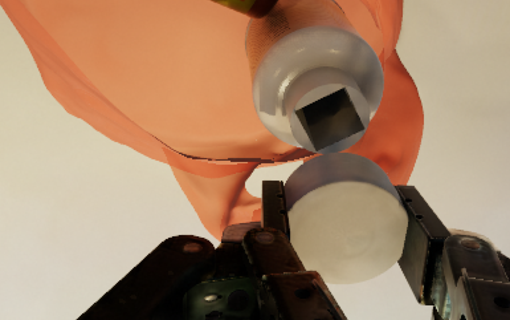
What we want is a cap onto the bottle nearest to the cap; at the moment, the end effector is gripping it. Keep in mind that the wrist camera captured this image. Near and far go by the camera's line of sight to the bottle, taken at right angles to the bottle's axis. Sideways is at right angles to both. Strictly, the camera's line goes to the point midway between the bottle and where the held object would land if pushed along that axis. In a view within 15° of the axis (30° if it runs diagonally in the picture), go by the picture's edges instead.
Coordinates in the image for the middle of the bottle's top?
[330, 120]
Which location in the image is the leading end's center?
[336, 201]
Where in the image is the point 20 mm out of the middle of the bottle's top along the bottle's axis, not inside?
[342, 148]
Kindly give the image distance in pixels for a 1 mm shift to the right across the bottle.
2.6
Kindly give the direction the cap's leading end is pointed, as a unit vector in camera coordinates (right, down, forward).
[0.05, -0.43, 0.90]
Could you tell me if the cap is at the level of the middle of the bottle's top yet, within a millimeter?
No
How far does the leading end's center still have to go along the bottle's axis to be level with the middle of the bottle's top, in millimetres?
33.5 mm
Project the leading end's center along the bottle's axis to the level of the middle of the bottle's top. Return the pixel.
[318, 149]
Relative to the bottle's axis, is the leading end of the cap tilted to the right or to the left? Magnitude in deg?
Right, 2.7°
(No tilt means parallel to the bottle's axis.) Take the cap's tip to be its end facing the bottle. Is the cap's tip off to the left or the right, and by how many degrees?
The right, 2.7°
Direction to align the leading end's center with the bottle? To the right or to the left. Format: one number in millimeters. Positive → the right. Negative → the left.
8.4
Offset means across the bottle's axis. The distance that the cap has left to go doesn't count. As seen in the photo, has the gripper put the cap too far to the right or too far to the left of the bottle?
It has put it too far to the left.
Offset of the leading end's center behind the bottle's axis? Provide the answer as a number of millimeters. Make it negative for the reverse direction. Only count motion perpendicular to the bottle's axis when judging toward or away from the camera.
10.6
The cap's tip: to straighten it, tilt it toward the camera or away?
Toward, by 6.7°.
